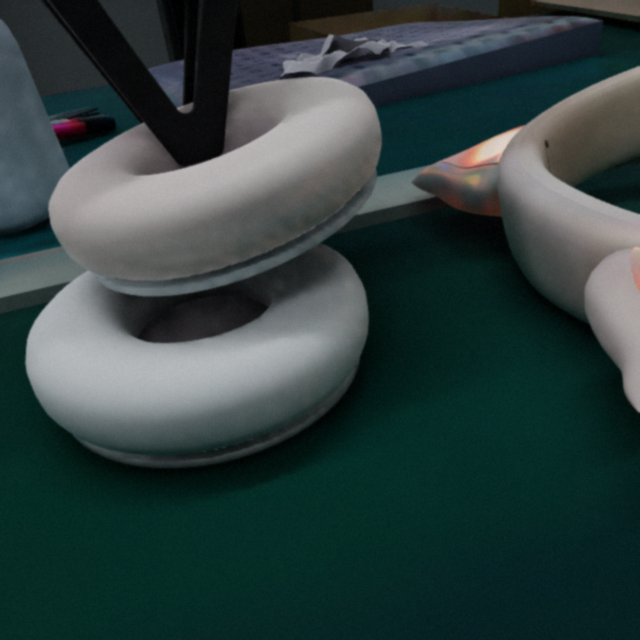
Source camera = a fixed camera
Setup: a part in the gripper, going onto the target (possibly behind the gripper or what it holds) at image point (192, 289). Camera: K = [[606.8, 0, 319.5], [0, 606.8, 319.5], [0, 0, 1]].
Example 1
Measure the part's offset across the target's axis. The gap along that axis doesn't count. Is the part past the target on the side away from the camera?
Yes

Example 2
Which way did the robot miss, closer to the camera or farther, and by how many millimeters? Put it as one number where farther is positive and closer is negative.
+22.4 mm

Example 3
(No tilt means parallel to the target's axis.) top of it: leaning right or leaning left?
left

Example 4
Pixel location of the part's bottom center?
(234, 212)

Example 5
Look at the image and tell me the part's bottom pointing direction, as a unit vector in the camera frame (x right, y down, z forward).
[0.27, 0.79, 0.55]

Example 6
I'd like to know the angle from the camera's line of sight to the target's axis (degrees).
63 degrees

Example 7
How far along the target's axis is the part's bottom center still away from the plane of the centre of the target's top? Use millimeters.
11.1 mm

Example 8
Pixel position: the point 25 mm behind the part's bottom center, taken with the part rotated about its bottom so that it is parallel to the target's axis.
(218, 129)

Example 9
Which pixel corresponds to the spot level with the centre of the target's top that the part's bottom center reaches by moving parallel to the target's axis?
(240, 245)
